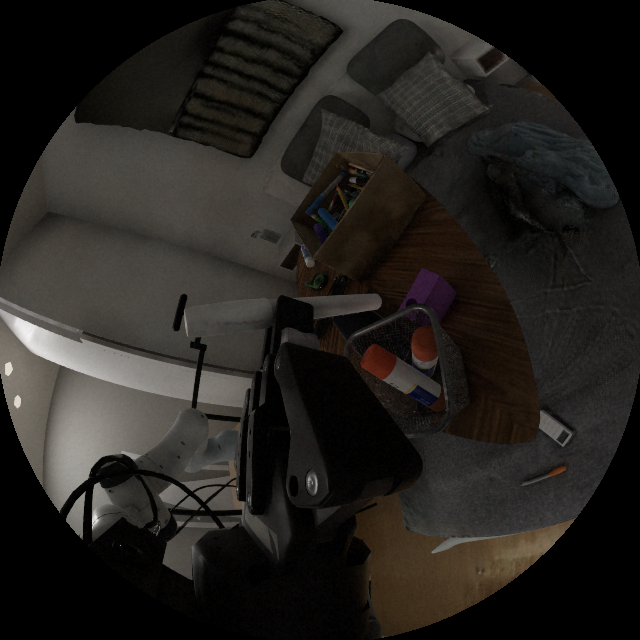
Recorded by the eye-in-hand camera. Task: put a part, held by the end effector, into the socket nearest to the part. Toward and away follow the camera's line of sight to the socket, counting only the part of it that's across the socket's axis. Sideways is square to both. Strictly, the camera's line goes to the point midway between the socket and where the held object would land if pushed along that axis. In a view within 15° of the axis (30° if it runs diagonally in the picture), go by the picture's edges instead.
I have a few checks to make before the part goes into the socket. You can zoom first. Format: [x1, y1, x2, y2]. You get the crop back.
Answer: [300, 240, 440, 380]
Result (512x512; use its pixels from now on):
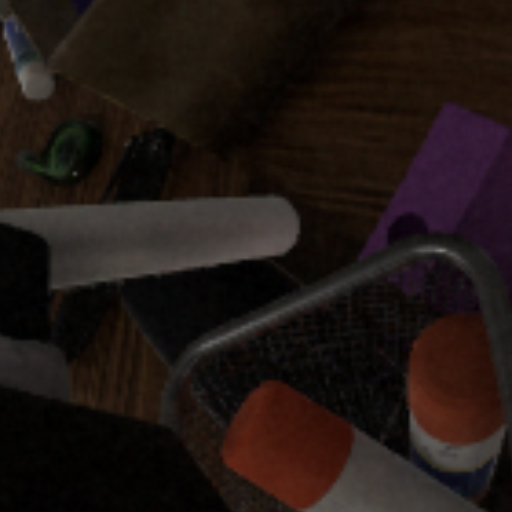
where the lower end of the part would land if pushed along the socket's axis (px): [419, 298]
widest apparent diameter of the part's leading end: 59 px
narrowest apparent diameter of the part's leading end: 46 px
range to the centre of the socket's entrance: 25.2 cm
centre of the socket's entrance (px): [406, 236]

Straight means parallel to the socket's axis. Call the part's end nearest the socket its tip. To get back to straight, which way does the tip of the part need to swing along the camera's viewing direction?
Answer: Toward the camera

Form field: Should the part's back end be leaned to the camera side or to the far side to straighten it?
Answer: The back end should be leaned 14° to the far side.

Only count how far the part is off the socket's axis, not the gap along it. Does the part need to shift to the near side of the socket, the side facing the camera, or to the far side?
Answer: far

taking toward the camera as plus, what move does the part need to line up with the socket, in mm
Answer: -15 mm

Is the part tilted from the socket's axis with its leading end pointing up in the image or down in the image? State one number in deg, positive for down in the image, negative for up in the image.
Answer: -18

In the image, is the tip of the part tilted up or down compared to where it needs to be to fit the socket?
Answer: up
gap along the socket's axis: 66 mm
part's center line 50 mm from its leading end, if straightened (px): [113, 144]
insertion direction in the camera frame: [0.80, 0.27, 0.54]
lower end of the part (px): [277, 225]
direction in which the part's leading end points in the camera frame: [0.78, -0.12, 0.61]
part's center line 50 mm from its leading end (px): [117, 241]
